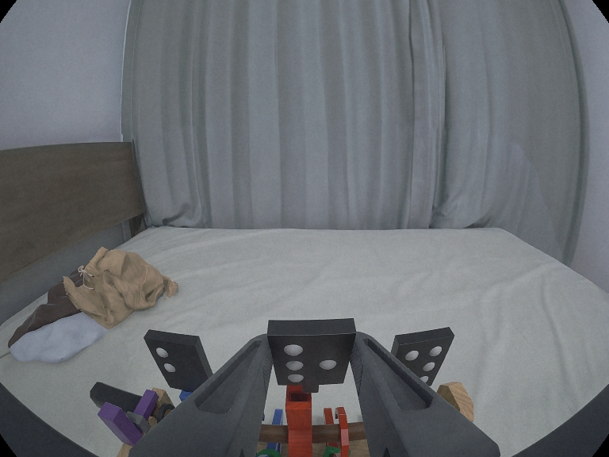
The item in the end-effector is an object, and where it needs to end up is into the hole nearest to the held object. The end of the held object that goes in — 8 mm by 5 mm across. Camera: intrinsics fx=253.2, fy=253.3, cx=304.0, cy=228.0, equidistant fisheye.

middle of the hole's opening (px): [298, 396]
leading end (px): [310, 390]
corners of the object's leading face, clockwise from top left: [303, 387], [316, 386], [317, 393], [303, 394]
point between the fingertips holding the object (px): [311, 345]
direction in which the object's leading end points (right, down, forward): [0.01, 0.86, 0.51]
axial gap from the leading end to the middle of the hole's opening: 11 mm
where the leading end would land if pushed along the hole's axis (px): [310, 401]
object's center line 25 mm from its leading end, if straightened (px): [309, 358]
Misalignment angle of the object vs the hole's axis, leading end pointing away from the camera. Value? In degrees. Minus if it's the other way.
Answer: 15
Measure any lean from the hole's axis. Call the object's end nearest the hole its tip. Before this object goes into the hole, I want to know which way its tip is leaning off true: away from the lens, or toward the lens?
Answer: Away from the lens
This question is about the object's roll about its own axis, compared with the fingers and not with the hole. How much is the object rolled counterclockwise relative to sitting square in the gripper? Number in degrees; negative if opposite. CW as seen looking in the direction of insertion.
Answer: 1
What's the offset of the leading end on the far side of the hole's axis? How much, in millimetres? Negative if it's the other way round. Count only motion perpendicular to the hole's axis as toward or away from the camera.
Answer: -4
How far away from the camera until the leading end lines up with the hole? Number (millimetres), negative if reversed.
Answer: 4
